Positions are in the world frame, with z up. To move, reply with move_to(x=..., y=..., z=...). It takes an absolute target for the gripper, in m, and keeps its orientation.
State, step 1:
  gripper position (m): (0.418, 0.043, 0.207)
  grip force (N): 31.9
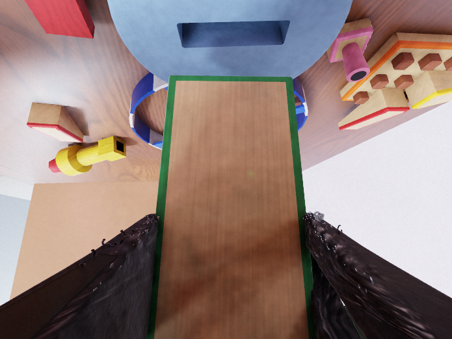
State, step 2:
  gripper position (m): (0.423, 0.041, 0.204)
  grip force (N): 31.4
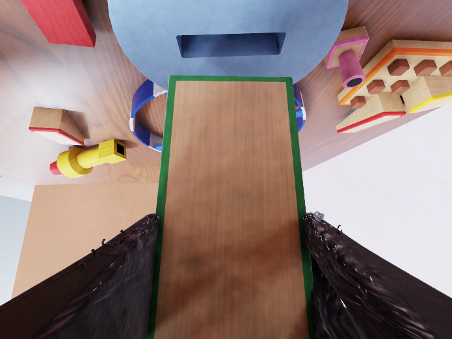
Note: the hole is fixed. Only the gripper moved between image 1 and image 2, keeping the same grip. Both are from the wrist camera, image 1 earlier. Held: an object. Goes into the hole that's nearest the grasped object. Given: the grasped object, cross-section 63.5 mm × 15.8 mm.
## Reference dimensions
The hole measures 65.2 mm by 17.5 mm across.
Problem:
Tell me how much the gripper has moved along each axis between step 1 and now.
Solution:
(0.005, -0.002, -0.003)
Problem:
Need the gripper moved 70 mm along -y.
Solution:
move_to(x=0.423, y=-0.029, z=0.204)
